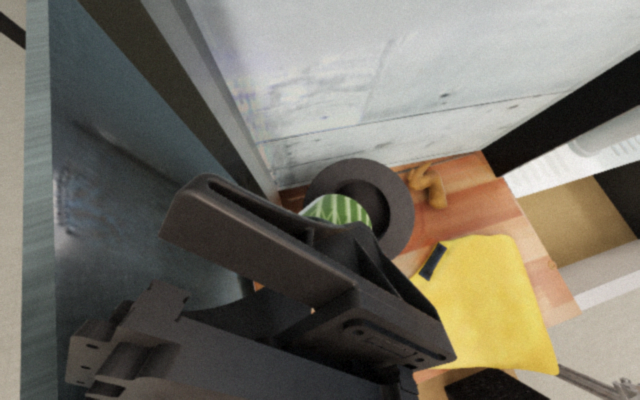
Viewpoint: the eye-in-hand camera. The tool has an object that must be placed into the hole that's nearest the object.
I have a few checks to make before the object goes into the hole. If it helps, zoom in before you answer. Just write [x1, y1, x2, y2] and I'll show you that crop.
[290, 130, 470, 310]
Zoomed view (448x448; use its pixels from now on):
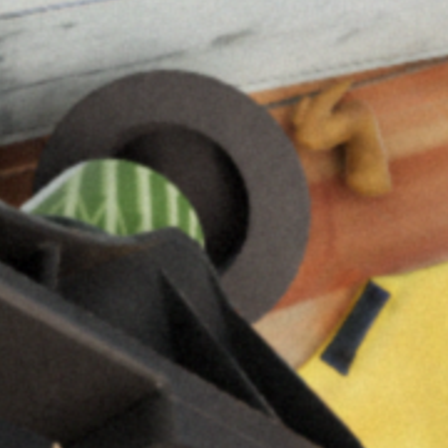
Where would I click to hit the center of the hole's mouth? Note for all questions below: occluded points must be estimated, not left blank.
(156, 209)
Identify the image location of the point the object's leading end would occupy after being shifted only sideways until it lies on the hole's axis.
(148, 213)
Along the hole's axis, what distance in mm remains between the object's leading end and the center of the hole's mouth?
Unclear when looking along the axis: probably 3 to 23 mm. A side view would help.
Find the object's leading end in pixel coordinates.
(115, 241)
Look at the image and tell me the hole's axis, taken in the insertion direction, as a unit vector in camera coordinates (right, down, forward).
[0.35, -0.01, 0.93]
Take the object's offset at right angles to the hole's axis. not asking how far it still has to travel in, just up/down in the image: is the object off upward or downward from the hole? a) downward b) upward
a
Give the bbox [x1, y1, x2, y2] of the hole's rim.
[74, 121, 249, 297]
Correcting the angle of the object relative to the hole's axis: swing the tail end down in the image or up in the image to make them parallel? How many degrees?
up, 17 degrees
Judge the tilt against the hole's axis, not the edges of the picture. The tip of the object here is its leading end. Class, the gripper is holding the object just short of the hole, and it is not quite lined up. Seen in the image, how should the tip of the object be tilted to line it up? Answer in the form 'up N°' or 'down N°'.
down 17°
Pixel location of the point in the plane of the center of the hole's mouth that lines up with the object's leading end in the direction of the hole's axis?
(125, 236)
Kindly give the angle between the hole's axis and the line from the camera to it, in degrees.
12 degrees
